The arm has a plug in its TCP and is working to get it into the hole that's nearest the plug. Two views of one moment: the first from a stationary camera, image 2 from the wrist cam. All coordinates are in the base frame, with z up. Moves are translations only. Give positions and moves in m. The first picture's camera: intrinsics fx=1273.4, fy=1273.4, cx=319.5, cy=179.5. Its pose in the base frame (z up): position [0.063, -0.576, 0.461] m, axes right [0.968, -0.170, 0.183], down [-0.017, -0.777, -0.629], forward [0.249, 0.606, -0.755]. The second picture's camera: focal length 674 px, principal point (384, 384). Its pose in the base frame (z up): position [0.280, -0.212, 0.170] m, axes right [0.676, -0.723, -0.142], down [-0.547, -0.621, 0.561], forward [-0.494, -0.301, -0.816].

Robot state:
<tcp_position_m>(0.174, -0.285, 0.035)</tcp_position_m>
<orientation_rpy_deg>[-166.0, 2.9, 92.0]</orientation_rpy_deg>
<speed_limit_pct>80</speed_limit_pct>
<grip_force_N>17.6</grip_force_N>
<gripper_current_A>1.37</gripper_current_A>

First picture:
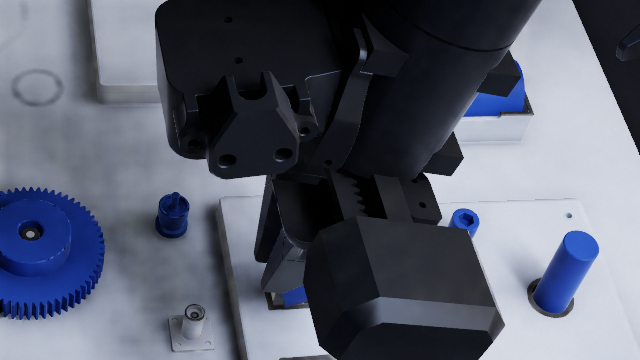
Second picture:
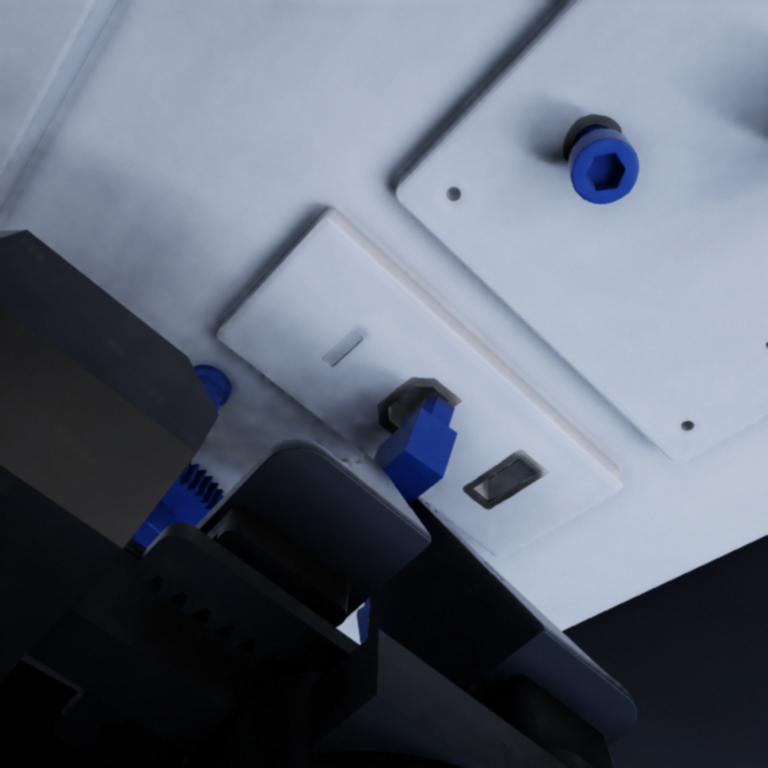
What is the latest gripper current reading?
1.37 A

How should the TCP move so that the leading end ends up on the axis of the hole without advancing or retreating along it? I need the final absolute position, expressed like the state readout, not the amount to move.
(0.172, -0.282, 0.035)

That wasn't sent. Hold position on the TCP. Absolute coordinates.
(0.174, -0.285, 0.035)
